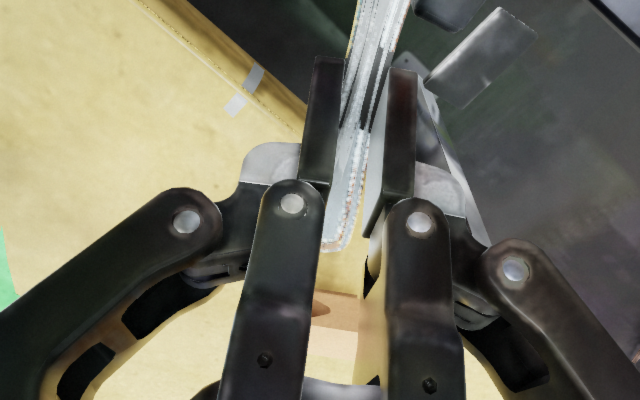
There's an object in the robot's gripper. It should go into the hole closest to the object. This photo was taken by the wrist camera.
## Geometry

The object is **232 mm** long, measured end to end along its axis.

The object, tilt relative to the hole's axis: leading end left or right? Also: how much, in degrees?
0 degrees
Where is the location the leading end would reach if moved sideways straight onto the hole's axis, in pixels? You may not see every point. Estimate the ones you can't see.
(316, 265)
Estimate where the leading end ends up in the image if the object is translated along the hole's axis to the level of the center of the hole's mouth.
(306, 291)
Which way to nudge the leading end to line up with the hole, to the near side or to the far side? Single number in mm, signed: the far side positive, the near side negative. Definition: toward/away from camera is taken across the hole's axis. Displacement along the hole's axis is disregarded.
-6.8
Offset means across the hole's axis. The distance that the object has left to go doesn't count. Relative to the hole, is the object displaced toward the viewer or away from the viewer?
Away from the viewer
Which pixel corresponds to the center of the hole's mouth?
(304, 306)
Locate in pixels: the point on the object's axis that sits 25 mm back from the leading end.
(329, 208)
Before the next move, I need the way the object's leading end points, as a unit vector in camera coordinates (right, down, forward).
[-0.15, 0.63, 0.76]
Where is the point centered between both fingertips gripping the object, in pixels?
(359, 88)
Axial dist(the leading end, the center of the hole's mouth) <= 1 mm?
No
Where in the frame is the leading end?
(317, 249)
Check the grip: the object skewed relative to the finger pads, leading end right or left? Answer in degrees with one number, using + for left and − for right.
1
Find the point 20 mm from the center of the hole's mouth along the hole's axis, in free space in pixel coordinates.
(311, 282)
